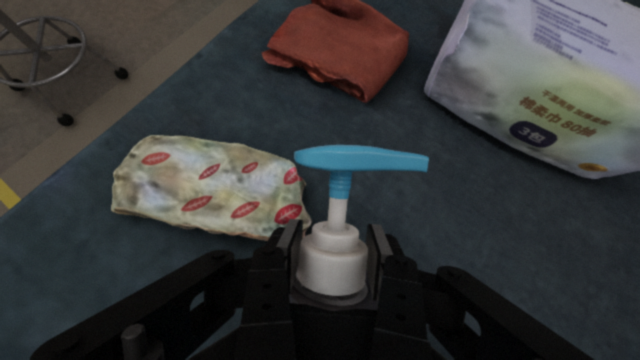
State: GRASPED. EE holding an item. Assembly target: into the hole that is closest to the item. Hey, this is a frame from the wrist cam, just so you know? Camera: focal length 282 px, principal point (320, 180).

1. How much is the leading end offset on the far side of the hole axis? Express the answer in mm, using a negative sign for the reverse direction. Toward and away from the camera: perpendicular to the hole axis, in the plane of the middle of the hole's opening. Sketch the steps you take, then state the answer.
Leading end at (331, 276), hole at (328, 279)
Gap along the axis ≈ 5.3 mm
Pushed straight in, it lands at (328, 285)
Its miss has a component of 6.1 px to the near side
Scale that way ≈ 0.99 px/mm
Offset = 6.1 / 0.99 = 6.2 mm
Final answer: -6.2

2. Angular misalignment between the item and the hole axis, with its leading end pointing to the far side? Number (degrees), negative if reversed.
-2

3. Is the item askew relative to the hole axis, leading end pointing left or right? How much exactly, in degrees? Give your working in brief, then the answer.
Leading end at (331, 276)
50 mm back along its center line: (340, 183)
If it were straight, that would be at (352, 185)
The difference has a component of 12.8 px left
At about 2.03 px/mm, that's 12.8 / 2.03 = 6.3 mm
Its tail end leans asin(6.3 / 50) = 7° that way, so its leading end points right
Final answer: right, 7 degrees

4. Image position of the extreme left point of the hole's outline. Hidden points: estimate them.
(296, 270)

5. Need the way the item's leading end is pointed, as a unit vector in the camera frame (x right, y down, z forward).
[-0.08, 0.98, 0.15]

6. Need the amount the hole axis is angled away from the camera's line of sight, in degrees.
60 degrees

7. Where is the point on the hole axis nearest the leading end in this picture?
(330, 270)
